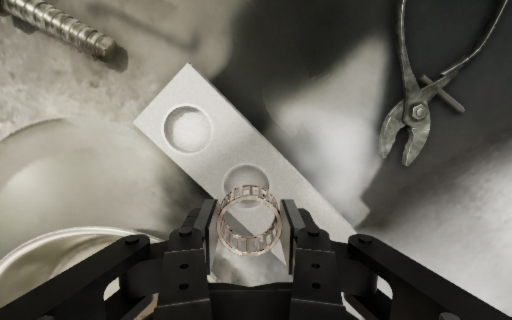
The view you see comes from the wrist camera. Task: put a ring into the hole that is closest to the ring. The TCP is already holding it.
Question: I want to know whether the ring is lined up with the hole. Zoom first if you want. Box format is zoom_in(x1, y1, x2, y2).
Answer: zoom_in(140, 90, 320, 270)
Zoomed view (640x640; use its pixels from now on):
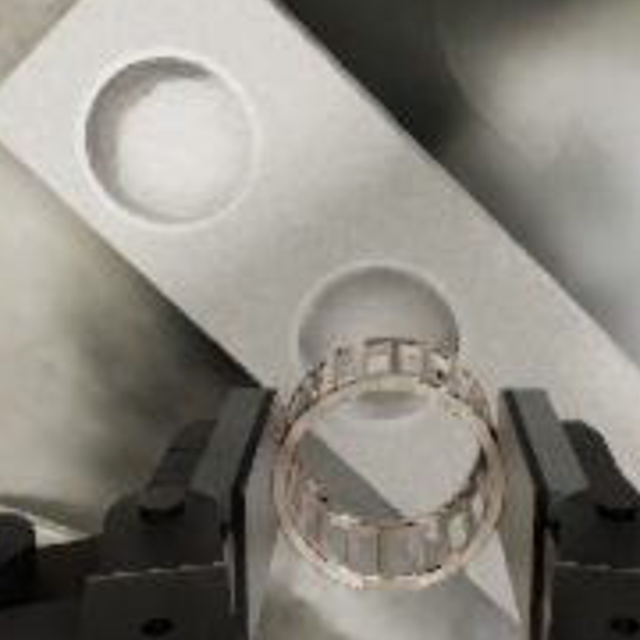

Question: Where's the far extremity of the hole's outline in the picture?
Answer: (374, 420)

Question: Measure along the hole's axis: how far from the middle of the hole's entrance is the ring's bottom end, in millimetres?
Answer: Unclear at this size: about 70 to 96 mm. A closer look would help.

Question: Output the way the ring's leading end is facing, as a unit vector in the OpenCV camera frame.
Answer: [-0.02, -0.22, 0.98]

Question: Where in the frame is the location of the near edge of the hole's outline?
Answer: (383, 266)

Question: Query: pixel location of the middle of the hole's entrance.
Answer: (379, 344)

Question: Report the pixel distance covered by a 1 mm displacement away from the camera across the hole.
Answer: 4.0

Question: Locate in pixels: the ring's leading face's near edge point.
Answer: (394, 336)

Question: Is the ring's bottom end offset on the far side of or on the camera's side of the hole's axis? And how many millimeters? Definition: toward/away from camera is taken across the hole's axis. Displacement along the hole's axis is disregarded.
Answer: 11 mm to the camera's side

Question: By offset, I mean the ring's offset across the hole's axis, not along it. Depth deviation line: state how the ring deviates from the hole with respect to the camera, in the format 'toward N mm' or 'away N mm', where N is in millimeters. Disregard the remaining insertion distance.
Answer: toward 11 mm

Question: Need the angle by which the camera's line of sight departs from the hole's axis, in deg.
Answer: 18

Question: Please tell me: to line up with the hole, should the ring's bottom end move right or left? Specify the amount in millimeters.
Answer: 3 mm left

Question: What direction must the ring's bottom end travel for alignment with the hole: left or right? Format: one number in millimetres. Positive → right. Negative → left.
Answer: -3

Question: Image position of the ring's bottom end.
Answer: (388, 437)

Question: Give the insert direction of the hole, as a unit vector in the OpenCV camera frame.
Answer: [-0.01, -0.22, 0.98]

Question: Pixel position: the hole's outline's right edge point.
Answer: (459, 349)

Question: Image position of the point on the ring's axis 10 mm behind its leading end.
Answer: (388, 463)

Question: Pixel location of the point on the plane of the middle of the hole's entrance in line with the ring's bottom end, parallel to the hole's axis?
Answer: (393, 301)
